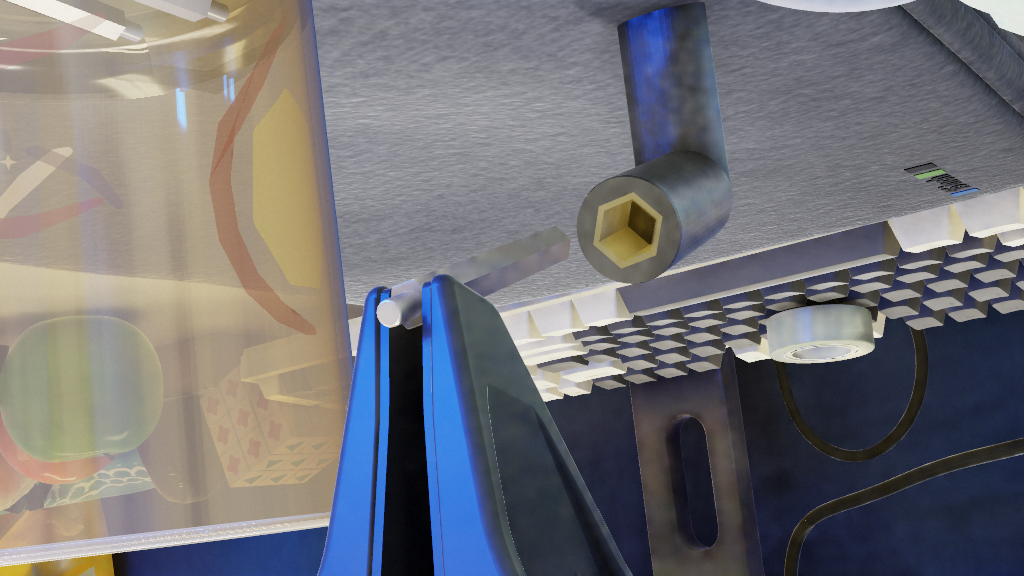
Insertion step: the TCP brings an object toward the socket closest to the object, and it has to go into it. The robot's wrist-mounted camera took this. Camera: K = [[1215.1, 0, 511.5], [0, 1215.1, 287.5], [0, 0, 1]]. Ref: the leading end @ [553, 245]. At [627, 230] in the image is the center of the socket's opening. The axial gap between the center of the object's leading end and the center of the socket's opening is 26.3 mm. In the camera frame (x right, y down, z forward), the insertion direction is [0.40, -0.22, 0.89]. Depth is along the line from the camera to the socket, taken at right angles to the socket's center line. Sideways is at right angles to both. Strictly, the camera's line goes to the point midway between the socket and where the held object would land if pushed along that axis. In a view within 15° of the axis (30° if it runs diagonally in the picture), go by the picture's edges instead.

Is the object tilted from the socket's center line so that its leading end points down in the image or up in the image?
Down
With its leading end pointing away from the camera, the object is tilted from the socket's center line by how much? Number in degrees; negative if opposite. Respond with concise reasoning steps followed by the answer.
Leading end at [553, 245]
30 mm back along its center line: [466, 281]
If it were straight, that would be at [456, 294]
The difference has a component of 14.8 px toward the camera
At about 7.61 px/mm, that's 14.8 / 7.61 = 1.9 mm
Its rear end leans asin(1.9 / 30) = 4° that way, so its leading end points away from the camera
So: 4
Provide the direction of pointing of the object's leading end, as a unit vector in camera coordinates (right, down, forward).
[0.36, -0.17, 0.92]
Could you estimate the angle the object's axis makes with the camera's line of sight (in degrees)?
21°
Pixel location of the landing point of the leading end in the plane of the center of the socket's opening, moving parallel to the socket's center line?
[616, 213]
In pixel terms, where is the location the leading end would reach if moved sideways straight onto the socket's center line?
[566, 265]
